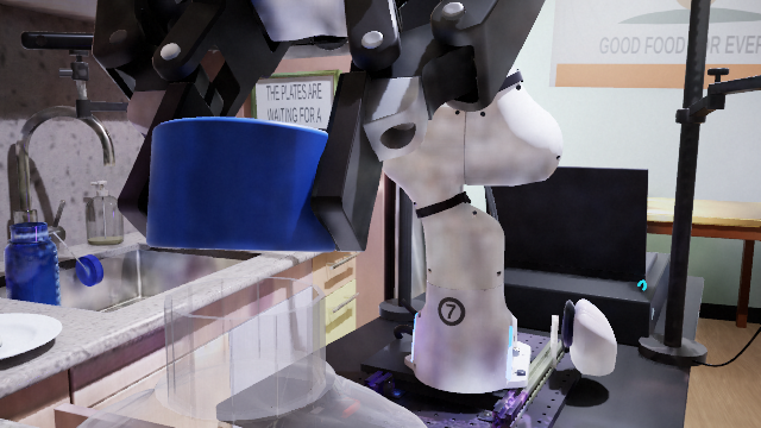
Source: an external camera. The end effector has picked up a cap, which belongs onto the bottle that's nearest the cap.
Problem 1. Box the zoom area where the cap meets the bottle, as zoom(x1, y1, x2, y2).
zoom(120, 110, 400, 390)
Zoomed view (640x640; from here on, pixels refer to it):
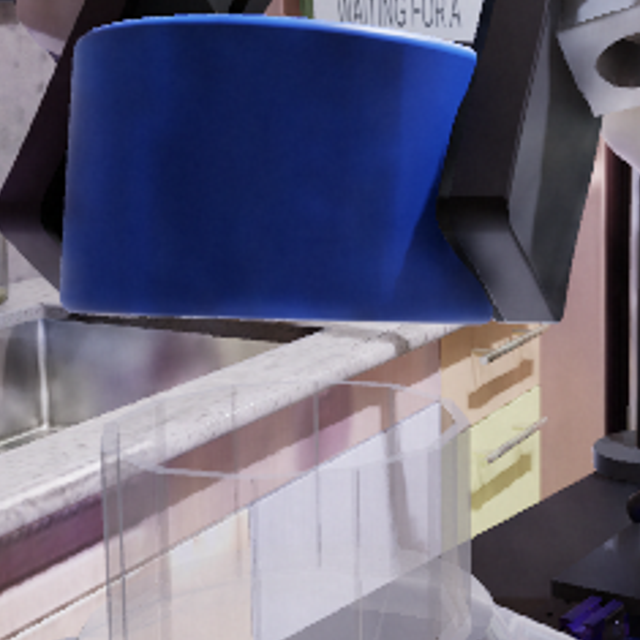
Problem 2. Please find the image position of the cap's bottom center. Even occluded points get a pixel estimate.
x=283, y=319
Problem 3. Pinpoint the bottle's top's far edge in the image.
x=287, y=379
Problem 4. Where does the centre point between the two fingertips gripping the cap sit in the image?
x=269, y=284
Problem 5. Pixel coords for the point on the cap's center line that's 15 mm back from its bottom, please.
x=290, y=169
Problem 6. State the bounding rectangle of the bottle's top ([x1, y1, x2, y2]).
[100, 379, 467, 479]
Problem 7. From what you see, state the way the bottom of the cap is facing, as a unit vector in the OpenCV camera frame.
[-0.03, 1.00, -0.06]
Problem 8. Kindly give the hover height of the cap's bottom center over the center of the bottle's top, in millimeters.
10.7
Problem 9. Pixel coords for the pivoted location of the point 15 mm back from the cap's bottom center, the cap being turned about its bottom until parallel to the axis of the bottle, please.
x=280, y=168
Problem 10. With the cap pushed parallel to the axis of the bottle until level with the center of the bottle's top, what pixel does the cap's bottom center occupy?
x=286, y=423
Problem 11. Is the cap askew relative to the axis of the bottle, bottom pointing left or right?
left
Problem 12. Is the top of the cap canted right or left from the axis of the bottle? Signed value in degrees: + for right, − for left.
4
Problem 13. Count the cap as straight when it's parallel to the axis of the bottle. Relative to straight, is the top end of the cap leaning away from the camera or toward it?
It leans 11 degrees away from the camera.
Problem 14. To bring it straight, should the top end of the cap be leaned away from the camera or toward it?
Lean it 11 degrees toward the camera.
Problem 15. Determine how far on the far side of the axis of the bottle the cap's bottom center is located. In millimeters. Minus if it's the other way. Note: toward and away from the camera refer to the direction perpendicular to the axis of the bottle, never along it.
-0.1
